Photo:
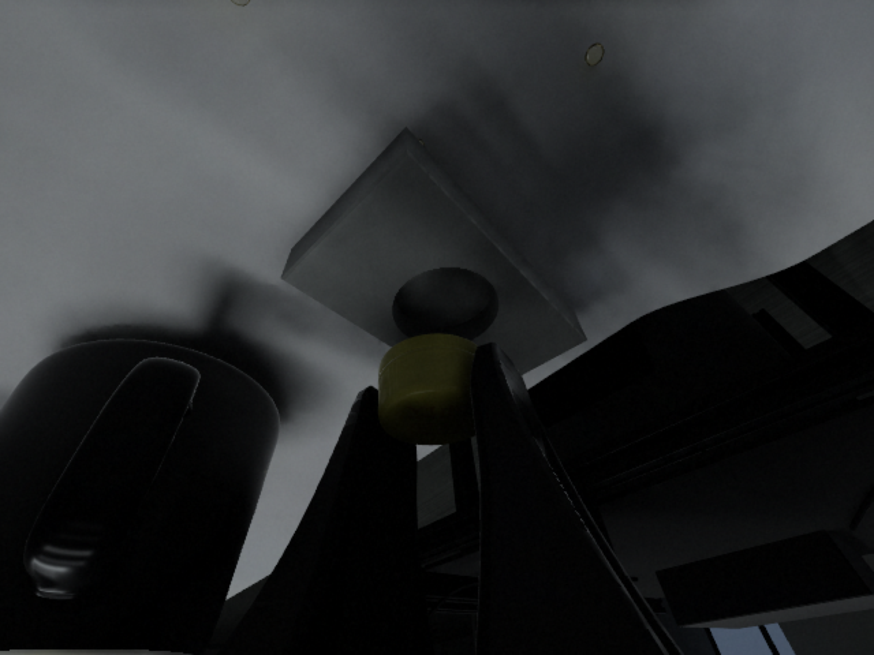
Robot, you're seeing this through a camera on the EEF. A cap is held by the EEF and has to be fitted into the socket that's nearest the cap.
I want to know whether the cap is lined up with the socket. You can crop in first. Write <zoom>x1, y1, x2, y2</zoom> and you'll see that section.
<zoom>270, 230, 540, 500</zoom>
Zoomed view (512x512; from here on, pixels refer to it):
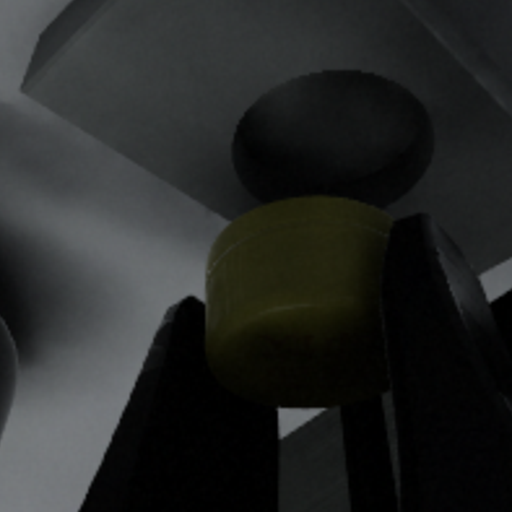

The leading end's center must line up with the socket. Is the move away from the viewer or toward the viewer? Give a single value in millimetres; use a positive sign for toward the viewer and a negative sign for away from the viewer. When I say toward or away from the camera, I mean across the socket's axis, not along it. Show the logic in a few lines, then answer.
Leading end at (310,264), socket at (333,153)
Gap along the axis ≈ 21.1 mm
Pushed straight in, it lands at (303,167)
Its miss has a component of 11.5 px away from the viewer
Scale that way ≈ 4.26 px/mm
Offset = 11.5 / 4.26 = 2.7 mm
Answer: 2.7

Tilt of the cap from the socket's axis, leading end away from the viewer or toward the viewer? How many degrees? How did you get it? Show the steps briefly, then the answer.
Leading end at (310,264)
10 mm back along its center line: (314,321)
If it were straight, that would be at (315,320)
The difference has a component of 0.9 px away from the viewer
At about 4.0 px/mm, that's 0.9 / 4.0 = 0.2 mm
Its rear end leans asin(0.2 / 10) = 1° that way, so its leading end points toward the viewer
Answer: Toward, 1 degree

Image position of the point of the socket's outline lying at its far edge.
(338,220)

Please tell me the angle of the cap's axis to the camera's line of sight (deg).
53 degrees

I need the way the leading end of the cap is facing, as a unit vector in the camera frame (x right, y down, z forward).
[-0.06, -0.73, 0.68]
